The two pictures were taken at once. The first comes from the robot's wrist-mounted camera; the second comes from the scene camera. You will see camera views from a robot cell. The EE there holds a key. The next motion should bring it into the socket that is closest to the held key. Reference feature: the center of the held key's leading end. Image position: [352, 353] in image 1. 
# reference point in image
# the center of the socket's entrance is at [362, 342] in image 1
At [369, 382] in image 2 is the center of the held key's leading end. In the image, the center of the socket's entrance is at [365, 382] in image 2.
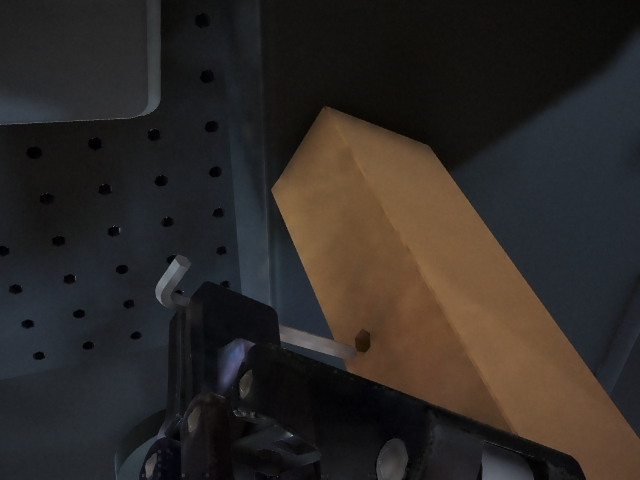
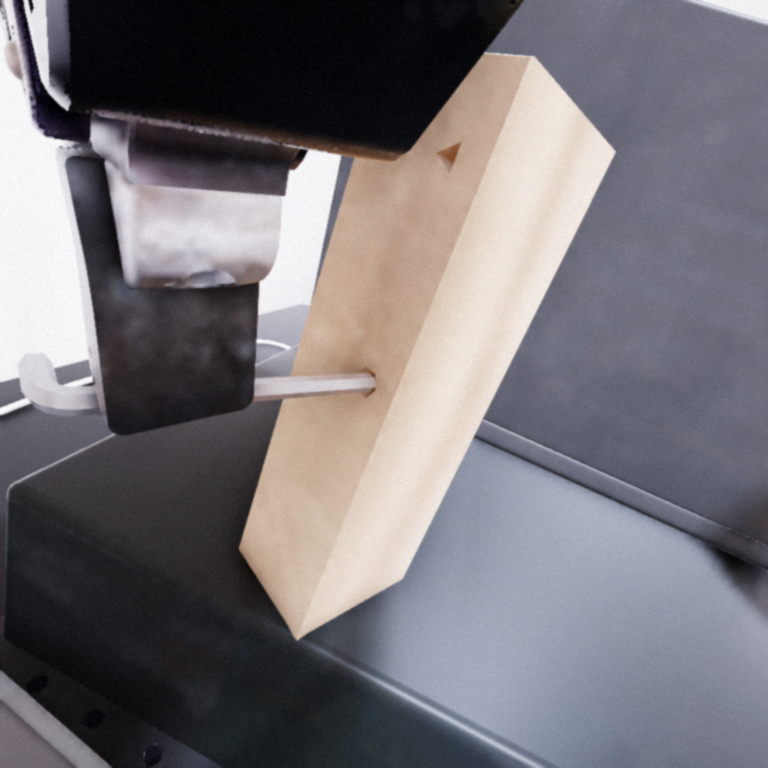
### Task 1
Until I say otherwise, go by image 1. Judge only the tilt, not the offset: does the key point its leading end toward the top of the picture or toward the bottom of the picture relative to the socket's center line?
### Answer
Down
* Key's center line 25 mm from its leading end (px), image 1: [279, 331]
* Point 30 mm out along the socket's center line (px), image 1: [272, 325]
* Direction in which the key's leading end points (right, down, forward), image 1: [0.78, 0.31, 0.54]
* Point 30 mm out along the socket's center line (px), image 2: [254, 388]
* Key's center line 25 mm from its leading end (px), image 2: [270, 388]
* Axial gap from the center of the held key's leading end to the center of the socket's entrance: 2.4 mm
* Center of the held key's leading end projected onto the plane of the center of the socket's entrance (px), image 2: [376, 382]
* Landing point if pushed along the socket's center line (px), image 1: [359, 354]

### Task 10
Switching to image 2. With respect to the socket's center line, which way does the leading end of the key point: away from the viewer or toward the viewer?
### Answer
Toward
